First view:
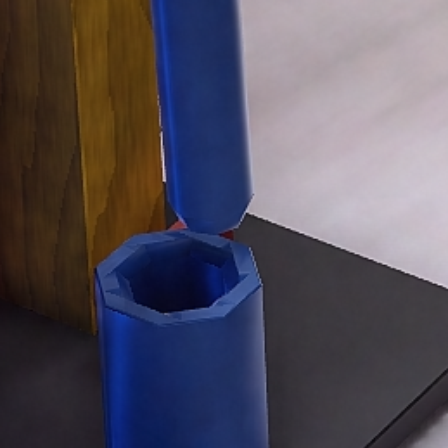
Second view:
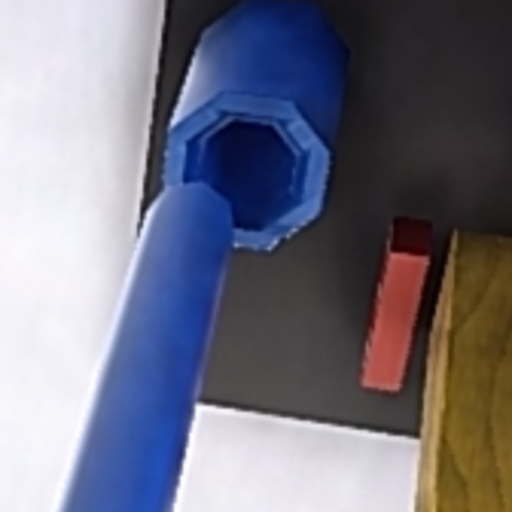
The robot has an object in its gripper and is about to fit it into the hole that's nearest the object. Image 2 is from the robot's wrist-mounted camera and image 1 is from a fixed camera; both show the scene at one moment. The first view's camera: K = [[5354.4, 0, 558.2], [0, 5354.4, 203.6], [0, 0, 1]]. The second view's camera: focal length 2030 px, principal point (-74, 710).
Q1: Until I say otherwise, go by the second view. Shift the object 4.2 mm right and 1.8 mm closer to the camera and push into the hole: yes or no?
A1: Yes. It's already straight, so go ahead.
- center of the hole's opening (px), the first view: (177, 275)
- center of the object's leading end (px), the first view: (212, 218)
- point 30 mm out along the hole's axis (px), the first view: (165, 55)
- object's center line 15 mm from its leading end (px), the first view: (203, 108)
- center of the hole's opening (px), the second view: (244, 172)
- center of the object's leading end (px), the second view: (193, 211)
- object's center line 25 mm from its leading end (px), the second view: (166, 316)
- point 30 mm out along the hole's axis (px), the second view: (211, 296)
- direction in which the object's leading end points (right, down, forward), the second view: [0.21, -0.61, 0.77]
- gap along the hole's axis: 8.9 mm
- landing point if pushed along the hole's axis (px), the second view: (203, 177)
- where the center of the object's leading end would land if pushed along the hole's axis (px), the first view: (215, 281)
